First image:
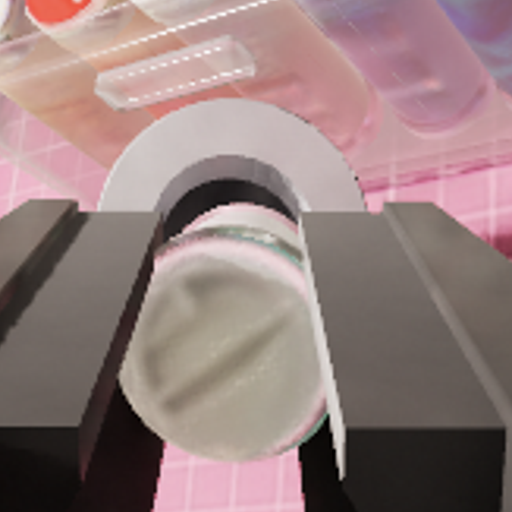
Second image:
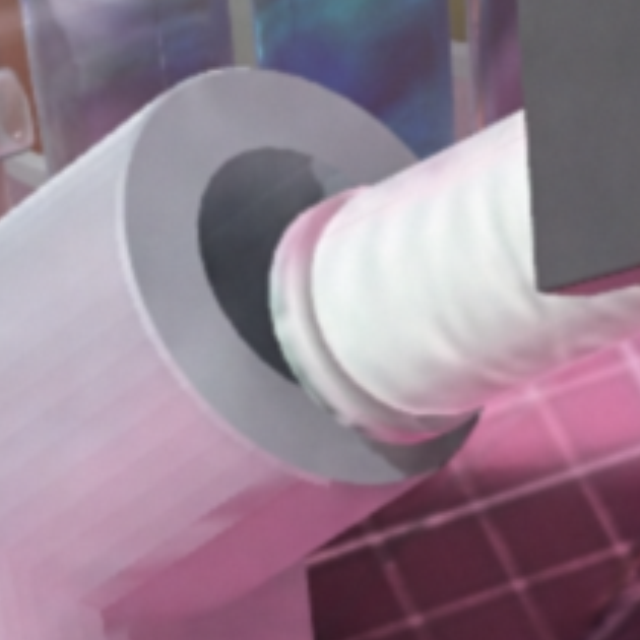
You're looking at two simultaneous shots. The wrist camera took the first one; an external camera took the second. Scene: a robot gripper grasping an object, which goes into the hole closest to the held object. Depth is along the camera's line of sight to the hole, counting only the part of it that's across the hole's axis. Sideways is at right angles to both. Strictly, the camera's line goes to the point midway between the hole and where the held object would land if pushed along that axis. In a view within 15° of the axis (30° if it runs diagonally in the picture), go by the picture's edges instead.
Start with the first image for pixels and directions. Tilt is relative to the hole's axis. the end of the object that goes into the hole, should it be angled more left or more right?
left

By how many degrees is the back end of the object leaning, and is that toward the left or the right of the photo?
3°, toward the left.

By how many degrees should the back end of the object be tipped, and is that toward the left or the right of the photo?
3°, toward the right.

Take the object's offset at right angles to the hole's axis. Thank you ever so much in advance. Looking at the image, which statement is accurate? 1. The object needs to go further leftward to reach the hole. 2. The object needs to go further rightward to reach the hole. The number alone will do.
1

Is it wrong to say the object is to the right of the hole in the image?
No

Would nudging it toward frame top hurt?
No

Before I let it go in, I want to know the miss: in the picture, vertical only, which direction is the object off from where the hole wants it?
Down

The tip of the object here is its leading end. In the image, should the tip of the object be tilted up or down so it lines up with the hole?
down
